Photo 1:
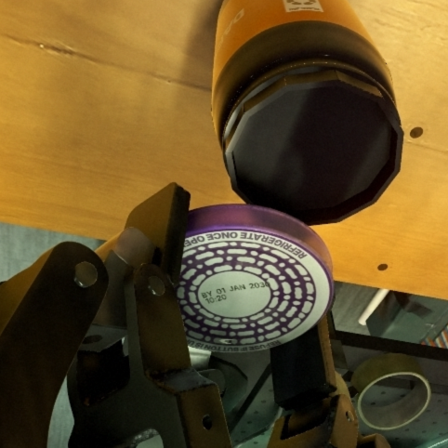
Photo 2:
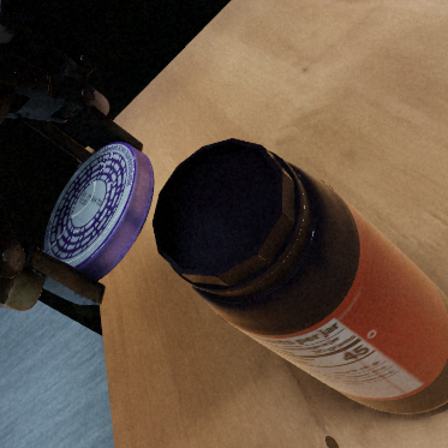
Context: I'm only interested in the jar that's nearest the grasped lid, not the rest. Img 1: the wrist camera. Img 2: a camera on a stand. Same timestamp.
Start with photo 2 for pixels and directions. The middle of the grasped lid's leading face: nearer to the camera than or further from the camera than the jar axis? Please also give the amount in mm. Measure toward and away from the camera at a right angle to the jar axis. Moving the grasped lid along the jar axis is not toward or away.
31.6 mm further
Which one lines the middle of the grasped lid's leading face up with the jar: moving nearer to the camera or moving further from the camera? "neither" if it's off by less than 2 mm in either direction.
nearer
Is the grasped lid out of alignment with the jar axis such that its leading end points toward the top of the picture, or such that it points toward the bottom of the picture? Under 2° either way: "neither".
neither
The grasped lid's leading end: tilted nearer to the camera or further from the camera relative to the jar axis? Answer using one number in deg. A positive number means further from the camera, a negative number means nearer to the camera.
-1
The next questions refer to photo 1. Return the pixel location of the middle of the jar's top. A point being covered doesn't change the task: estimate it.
[315, 162]
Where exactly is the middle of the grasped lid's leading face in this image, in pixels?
[234, 275]
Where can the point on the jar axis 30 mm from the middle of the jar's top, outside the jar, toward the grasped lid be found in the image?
[330, 223]
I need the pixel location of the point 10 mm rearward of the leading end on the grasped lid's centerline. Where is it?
[234, 300]
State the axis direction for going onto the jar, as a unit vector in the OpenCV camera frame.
[-0.06, -0.61, 0.79]
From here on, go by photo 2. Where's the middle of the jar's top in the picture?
[208, 200]
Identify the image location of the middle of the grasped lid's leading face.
[101, 211]
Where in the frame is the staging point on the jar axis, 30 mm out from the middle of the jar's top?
[156, 160]
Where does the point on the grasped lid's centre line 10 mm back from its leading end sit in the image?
[85, 200]
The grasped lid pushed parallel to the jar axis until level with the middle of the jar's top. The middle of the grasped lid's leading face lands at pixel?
[130, 230]
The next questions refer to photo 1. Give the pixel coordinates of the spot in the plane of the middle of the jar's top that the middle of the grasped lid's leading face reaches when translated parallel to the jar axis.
[234, 237]
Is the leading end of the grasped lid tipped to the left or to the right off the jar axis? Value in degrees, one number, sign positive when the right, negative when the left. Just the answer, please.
+1
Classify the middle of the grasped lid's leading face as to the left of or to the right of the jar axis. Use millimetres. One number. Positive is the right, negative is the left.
-30.9
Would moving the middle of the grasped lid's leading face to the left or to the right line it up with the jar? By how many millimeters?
30.9 mm right
